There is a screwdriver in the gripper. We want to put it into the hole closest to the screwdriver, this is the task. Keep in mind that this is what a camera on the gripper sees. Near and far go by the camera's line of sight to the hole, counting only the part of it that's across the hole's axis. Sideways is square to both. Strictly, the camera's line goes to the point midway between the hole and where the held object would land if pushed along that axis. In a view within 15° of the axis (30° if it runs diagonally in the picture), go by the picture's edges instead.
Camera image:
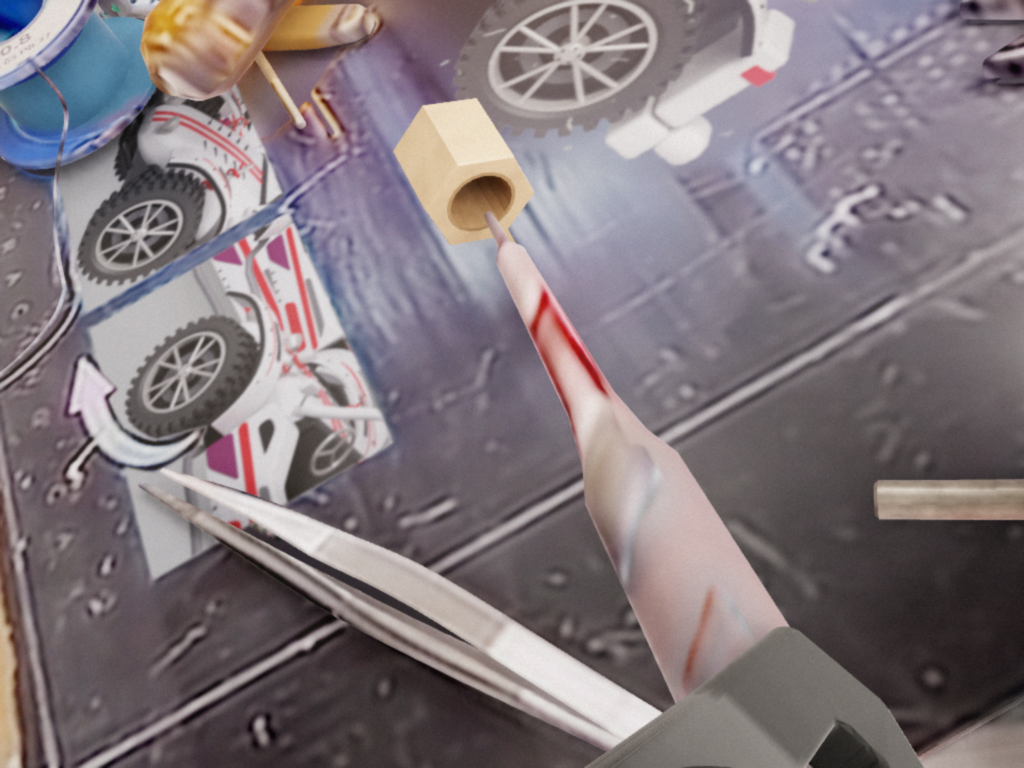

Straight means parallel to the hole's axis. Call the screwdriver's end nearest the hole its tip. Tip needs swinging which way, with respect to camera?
Toward the camera.
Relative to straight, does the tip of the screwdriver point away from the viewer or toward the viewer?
away
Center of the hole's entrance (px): (481, 202)
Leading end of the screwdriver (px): (487, 214)
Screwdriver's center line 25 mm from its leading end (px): (542, 314)
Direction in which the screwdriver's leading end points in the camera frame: [-0.33, -0.67, 0.66]
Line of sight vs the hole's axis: 45°
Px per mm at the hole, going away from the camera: 4.5
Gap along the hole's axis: 3.0 mm
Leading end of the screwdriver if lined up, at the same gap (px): (488, 214)
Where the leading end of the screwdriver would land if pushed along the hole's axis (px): (480, 202)
